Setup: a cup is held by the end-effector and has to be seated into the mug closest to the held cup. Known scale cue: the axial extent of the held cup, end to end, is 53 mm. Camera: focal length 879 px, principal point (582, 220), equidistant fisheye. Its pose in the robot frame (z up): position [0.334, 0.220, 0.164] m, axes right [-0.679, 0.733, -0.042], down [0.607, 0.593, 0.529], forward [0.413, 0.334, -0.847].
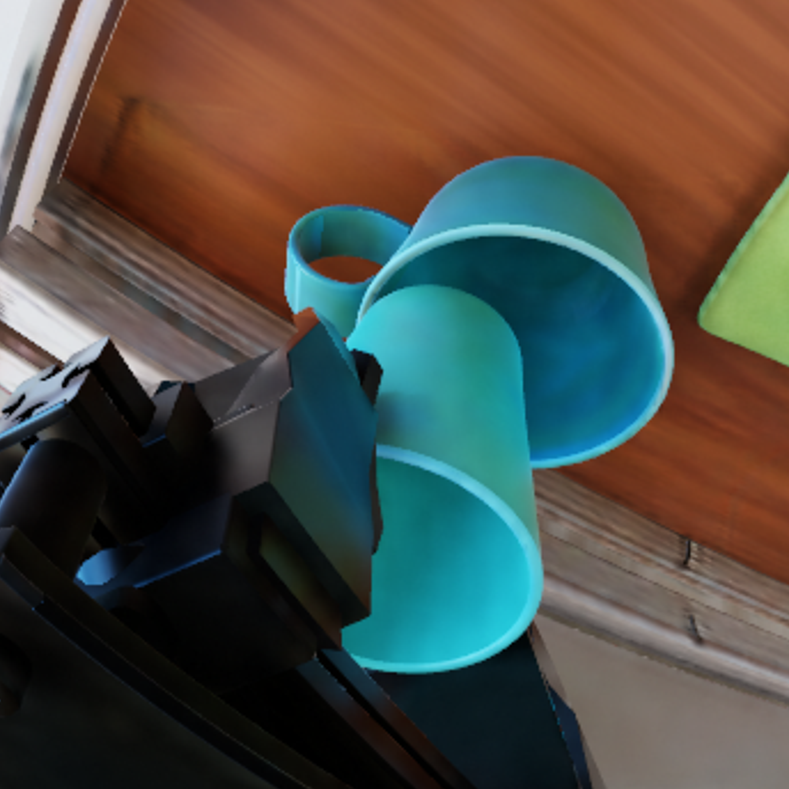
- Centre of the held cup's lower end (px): (437, 358)
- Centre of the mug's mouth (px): (512, 363)
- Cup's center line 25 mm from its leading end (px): (413, 443)
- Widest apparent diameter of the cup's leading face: 170 px
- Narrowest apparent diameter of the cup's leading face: 142 px
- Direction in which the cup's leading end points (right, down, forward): [0.01, -0.38, 0.92]
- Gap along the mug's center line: 4 mm
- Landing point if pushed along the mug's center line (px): (441, 343)
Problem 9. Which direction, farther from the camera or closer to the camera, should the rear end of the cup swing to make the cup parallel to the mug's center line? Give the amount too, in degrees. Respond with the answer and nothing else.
10° farther
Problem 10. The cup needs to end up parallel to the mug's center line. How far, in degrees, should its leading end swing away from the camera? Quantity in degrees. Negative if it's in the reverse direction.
-10
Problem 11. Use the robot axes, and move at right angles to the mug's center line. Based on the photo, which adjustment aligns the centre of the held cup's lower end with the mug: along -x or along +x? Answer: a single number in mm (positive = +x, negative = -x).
-6
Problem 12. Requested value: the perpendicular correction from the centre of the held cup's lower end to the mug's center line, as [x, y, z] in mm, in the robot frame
[-5.6, 12.1, 0.0]
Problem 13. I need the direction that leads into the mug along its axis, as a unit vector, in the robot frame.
[0.00, 0.00, -1.00]
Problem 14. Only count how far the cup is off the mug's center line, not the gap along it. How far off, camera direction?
1 mm too close to the camera.
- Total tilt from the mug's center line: 10°
